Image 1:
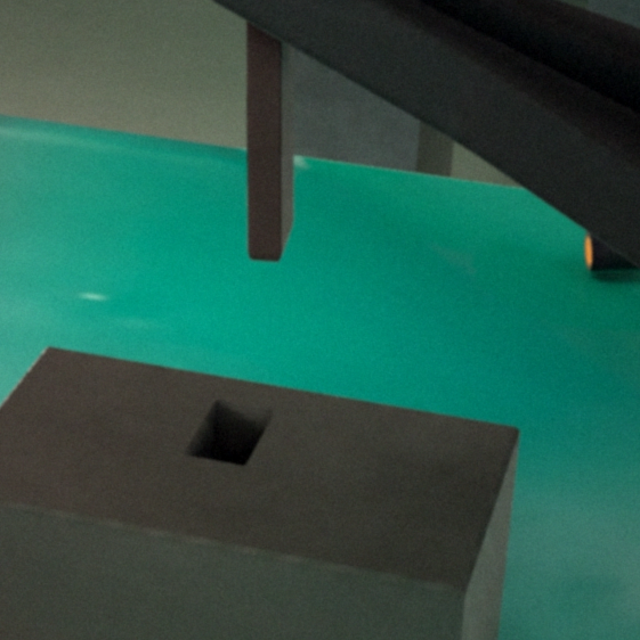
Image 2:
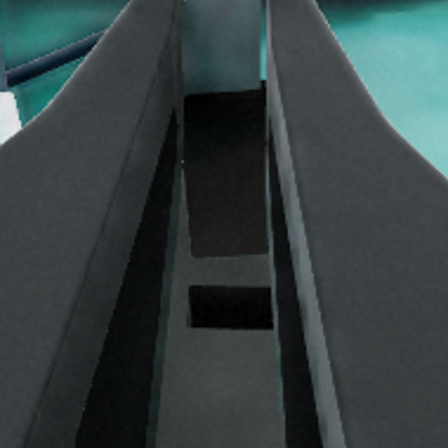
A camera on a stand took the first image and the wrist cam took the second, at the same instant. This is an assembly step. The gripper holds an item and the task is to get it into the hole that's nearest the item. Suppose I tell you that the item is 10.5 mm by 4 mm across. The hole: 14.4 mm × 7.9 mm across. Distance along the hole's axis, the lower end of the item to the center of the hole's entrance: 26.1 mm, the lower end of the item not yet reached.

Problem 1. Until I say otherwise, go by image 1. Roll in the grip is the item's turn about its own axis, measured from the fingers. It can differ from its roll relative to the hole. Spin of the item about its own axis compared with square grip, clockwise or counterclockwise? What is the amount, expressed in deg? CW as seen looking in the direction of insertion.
6° counterclockwise
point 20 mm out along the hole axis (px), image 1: (236, 287)
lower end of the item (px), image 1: (270, 247)
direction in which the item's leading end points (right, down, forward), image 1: [0.02, 0.91, 0.42]
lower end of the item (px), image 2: (231, 248)
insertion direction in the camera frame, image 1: [-0.02, 0.90, 0.43]
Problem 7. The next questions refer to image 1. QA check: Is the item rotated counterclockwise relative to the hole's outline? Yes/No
Yes
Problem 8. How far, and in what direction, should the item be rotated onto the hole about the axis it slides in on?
6 degrees clockwise
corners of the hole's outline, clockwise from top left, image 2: (188, 285), (283, 286), (284, 329), (185, 327)
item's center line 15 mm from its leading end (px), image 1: (270, 129)
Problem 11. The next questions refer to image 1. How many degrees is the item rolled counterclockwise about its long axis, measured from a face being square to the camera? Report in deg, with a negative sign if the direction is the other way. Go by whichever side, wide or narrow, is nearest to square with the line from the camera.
-9
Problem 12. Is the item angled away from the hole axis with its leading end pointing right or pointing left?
right
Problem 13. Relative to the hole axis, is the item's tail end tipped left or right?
left
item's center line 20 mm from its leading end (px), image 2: (228, 160)
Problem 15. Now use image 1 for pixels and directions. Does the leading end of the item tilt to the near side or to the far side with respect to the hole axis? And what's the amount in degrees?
0°
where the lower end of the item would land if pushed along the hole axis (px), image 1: (262, 438)
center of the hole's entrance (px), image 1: (230, 431)
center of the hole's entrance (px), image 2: (235, 307)
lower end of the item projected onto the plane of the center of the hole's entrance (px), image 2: (233, 329)
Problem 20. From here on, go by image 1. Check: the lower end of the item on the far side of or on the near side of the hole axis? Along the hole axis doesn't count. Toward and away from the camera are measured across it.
near side
